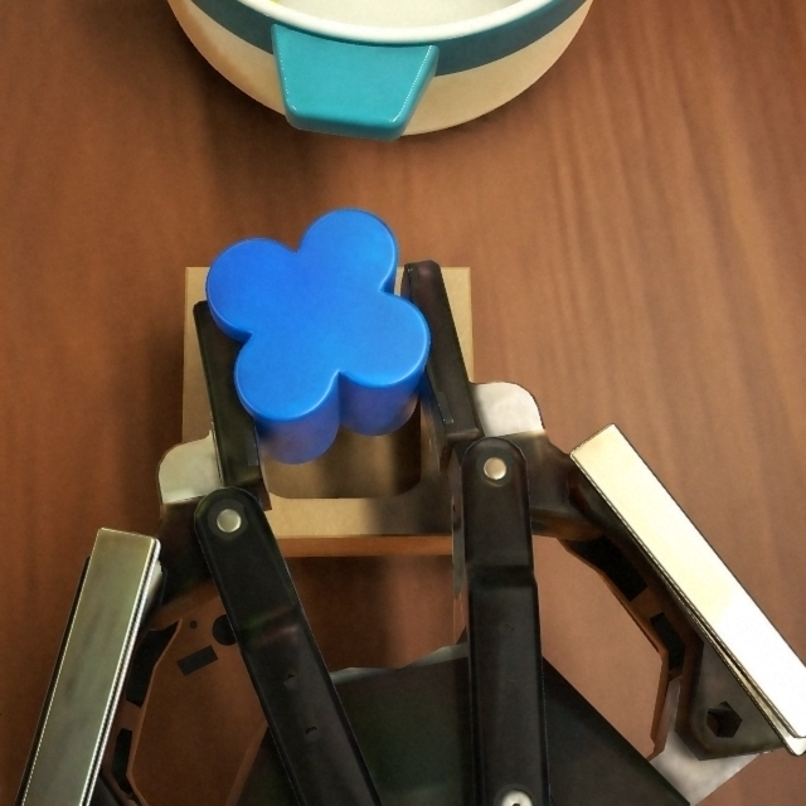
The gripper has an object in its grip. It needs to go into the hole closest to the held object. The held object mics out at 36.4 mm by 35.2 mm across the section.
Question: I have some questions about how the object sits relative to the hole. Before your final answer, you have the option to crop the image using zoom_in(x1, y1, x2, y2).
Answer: zoom_in(100, 180, 500, 580)
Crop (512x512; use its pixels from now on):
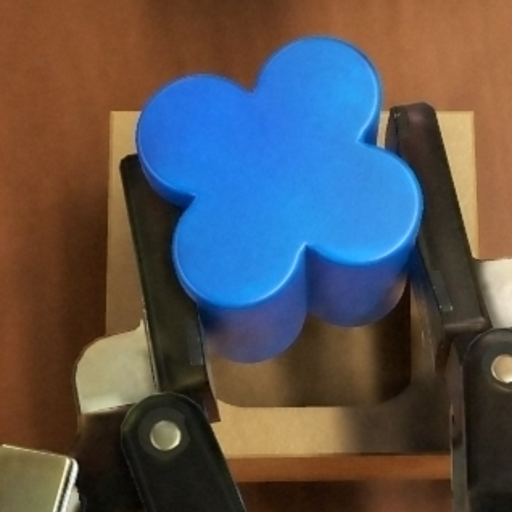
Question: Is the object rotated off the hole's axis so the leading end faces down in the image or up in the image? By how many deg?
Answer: down, 1°
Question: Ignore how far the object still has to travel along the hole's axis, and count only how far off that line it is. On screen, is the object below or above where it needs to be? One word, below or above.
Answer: above
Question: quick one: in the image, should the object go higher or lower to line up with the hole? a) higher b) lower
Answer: b
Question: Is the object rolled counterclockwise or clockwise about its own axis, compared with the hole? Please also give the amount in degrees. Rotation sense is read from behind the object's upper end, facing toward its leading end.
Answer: counterclockwise, 19°
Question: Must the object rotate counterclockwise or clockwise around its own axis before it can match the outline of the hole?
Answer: clockwise
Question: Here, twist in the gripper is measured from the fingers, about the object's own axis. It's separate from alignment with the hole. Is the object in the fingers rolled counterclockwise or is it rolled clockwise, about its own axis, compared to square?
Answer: counterclockwise
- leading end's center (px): (283, 245)
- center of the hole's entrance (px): (306, 295)
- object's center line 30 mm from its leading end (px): (280, 190)
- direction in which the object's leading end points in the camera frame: [-0.05, 0.24, 0.97]
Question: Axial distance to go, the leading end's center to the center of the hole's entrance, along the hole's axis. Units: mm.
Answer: Unclear when looking along the axis: about 0 to 22 mm. A side view would settle it.
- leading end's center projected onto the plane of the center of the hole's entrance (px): (284, 251)
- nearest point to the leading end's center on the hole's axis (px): (307, 290)
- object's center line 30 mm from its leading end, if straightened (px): (282, 194)
